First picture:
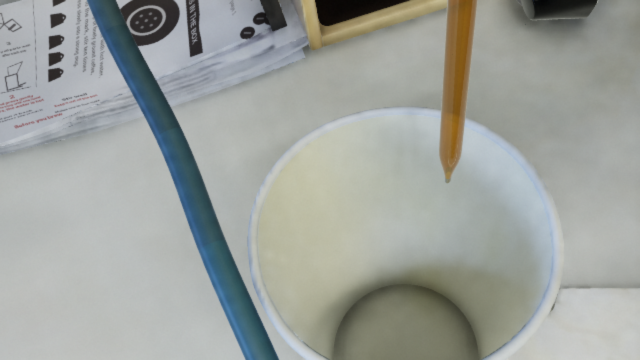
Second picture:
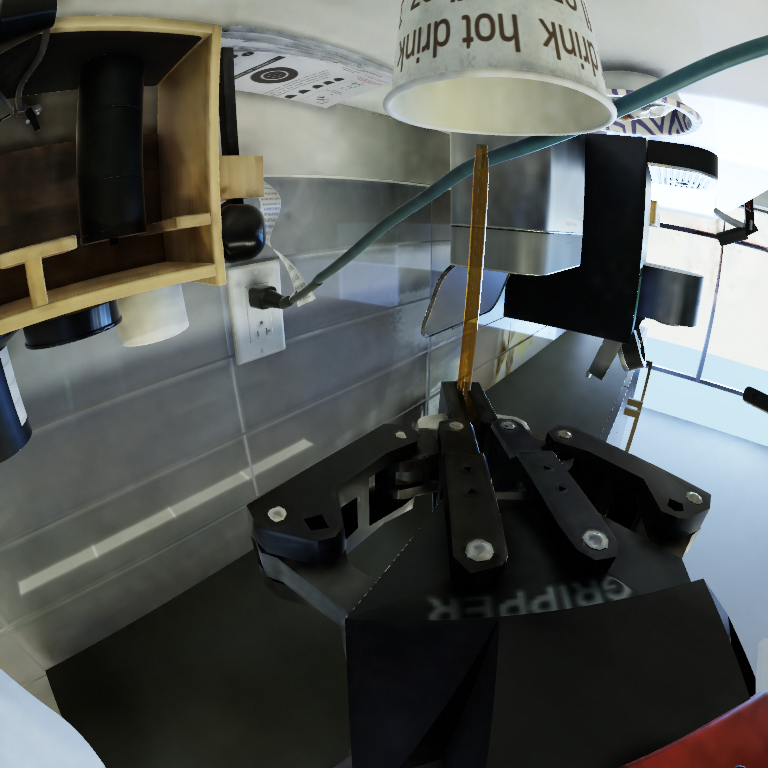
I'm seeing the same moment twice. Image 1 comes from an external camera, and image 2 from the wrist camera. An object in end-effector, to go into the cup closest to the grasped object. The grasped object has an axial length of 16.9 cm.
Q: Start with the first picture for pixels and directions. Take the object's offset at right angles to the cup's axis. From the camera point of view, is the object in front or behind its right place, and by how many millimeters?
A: Behind, 6.3 mm
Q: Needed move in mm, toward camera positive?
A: 6.3 mm
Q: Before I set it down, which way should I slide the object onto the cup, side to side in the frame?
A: Left
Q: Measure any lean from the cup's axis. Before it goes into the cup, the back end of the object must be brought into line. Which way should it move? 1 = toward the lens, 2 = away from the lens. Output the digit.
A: 1
